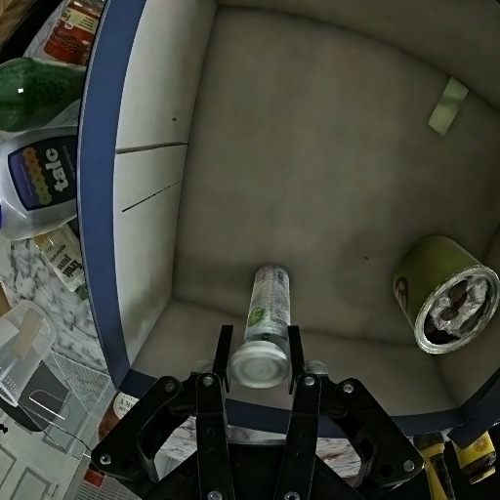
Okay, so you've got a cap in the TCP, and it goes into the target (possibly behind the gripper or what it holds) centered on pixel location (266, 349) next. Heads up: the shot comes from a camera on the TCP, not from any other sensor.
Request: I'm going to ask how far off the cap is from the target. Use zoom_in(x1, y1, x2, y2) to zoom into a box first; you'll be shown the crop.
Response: zoom_in(200, 300, 300, 400)
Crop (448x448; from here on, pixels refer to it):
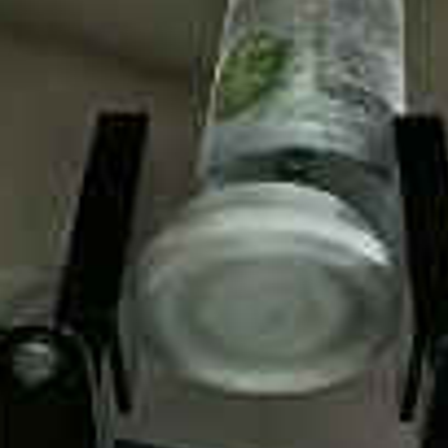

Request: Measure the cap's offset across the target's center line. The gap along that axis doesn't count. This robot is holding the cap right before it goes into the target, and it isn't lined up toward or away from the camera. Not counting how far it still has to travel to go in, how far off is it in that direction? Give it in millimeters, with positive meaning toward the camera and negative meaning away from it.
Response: +4.0 mm

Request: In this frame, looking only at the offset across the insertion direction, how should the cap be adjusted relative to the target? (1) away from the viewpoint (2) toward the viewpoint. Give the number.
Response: 1

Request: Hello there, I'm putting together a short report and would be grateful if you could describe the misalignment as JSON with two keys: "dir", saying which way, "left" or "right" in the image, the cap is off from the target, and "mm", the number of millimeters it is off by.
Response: {"dir": "left", "mm": 3.8}

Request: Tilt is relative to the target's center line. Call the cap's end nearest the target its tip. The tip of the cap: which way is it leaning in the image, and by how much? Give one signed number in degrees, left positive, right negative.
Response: 3.6°

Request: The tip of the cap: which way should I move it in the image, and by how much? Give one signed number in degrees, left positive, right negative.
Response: -3.6°
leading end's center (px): [267, 253]
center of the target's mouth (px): [299, 220]
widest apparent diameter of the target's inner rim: 204 px
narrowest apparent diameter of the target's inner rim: 133 px
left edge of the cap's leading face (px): [160, 247]
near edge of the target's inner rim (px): [306, 148]
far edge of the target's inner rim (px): [292, 283]
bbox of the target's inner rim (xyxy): [197, 149, 400, 282]
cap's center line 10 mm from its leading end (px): [265, 313]
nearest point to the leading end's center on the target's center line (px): [294, 275]
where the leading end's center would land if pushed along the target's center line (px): [273, 198]
